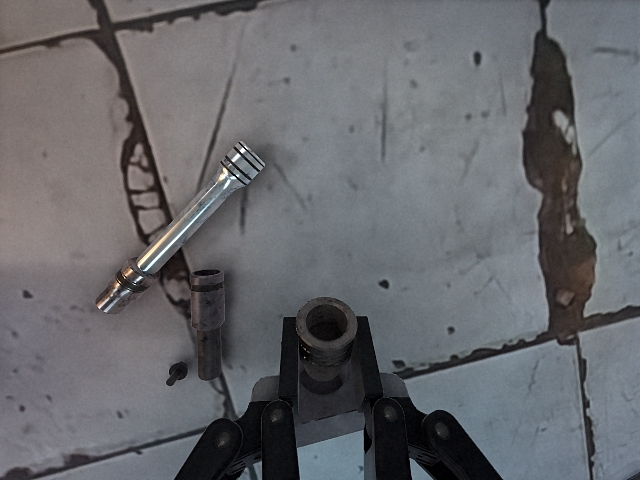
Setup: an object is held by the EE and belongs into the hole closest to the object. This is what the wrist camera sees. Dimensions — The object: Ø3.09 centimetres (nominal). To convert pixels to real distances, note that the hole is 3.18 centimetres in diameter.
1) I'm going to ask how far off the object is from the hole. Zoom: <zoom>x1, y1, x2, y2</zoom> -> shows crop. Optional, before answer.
<zoom>250, 270, 400, 420</zoom>
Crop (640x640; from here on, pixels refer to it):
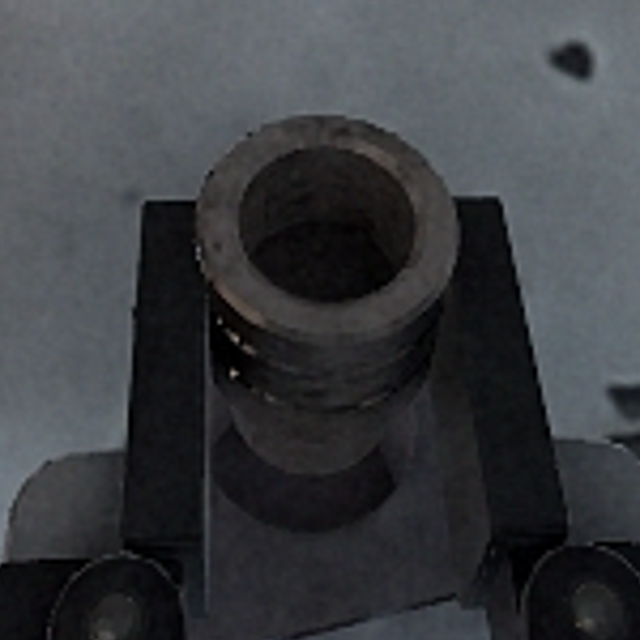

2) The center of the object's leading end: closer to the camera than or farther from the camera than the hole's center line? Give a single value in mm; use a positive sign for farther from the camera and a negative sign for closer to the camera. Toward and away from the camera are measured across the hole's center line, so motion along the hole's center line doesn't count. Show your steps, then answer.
Leading end at (310, 391), hole at (306, 414)
Gap along the axis ≈ 6.0 mm
Pushed straight in, it lands at (308, 414)
Its miss has a component of 0.6 px farther from the camera
Scale that way ≈ 6.79 px/mm
Offset = 0.6 / 6.79 = 0.1 mm
Answer: 0.1

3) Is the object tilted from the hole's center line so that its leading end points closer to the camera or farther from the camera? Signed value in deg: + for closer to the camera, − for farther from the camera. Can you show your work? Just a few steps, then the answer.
Leading end at (310, 391)
30 mm back along its center line: (321, 274)
If it were straight, that would be at (324, 262)
The difference has a component of 11.5 px closer to the camera
At about 6.97 px/mm, that's 11.5 / 6.97 = 1.6 mm
Its tail end leans asin(1.6 / 30) = 3° that way, so its leading end points farther from the camera
Answer: -3

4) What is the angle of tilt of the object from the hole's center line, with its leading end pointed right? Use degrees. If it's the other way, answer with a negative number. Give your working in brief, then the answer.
Leading end at (310, 391)
30 mm back along its center line: (321, 274)
If it were straight, that would be at (324, 262)
The difference has a component of 1.8 px left
At about 8.03 px/mm, that's 1.8 / 8.03 = 0.2 mm
Its tail end leans asin(0.2 / 30) = 0° that way
Answer: 0
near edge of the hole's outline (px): (293, 531)
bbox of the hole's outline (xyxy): [195, 315, 416, 532]
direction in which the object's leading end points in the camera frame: [-0.04, 0.79, 0.62]
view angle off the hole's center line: 28 deg
